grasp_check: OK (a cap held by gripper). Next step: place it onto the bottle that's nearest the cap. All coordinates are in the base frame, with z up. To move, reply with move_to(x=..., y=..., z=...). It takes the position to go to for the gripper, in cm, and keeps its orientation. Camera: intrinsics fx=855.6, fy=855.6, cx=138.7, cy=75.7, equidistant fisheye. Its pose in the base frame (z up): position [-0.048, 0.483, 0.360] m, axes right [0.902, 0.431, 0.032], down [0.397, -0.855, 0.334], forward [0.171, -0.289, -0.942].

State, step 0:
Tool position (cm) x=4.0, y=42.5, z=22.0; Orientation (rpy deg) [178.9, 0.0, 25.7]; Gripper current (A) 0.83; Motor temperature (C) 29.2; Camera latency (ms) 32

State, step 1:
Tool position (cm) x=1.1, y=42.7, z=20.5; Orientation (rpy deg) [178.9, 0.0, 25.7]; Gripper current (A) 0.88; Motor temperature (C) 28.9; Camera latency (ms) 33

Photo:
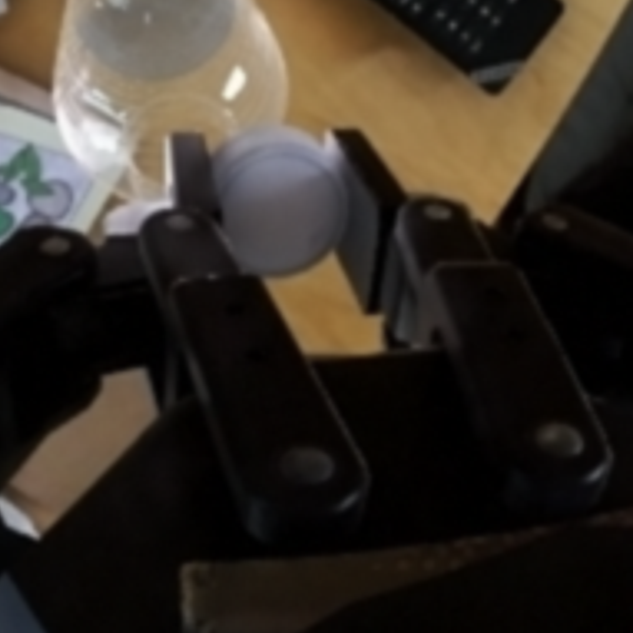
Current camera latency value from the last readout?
33 ms
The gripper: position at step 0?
x=4.0, y=42.5, z=22.0
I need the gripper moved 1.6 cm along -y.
move_to(x=1.1, y=41.1, z=20.5)
